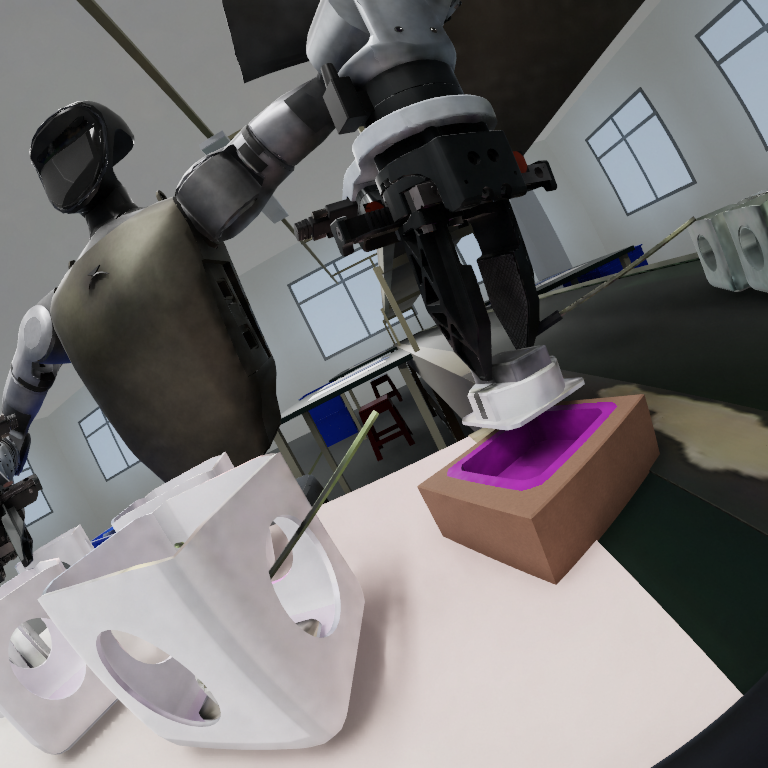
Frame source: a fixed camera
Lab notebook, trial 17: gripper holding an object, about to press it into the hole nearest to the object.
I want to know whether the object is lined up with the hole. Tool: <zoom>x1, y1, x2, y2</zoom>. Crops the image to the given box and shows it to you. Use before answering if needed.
<zoom>370, 250, 660, 540</zoom>
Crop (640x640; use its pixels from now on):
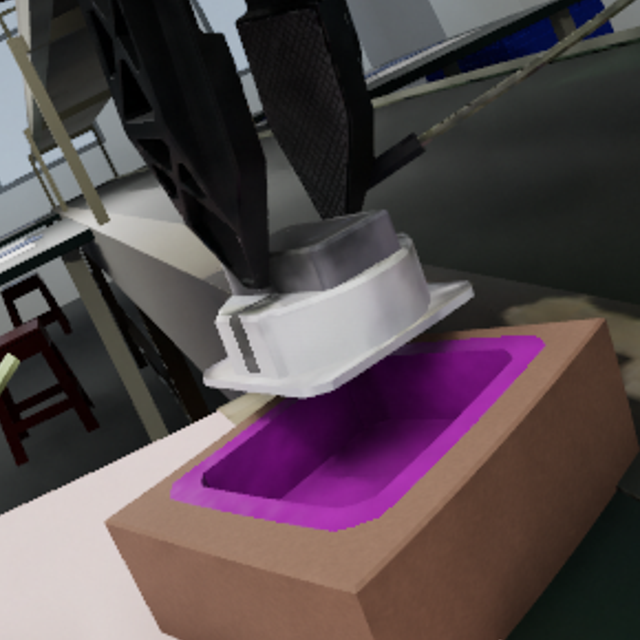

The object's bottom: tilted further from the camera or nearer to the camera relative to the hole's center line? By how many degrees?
1.0° nearer

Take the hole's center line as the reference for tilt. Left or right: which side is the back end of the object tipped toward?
Right

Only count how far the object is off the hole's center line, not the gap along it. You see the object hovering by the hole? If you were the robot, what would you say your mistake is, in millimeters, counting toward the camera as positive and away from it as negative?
-28.5 mm

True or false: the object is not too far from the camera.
False

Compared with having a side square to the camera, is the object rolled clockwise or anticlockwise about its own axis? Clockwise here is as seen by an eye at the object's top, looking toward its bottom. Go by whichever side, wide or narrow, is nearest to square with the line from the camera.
Anticlockwise

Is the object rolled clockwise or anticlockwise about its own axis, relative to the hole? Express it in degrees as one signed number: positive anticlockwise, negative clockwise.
-6.2

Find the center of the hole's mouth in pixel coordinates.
(355, 420)

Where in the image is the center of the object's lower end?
(339, 344)

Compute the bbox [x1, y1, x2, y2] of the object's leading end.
[196, 293, 488, 407]

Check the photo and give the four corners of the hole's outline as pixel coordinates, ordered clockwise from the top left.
(186, 484), (351, 357), (524, 347), (358, 512)

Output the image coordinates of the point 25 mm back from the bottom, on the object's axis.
(301, 239)

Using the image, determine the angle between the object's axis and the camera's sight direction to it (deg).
73.7

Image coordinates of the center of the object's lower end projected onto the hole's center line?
(343, 391)

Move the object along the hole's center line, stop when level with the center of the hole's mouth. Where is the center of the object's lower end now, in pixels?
(349, 369)
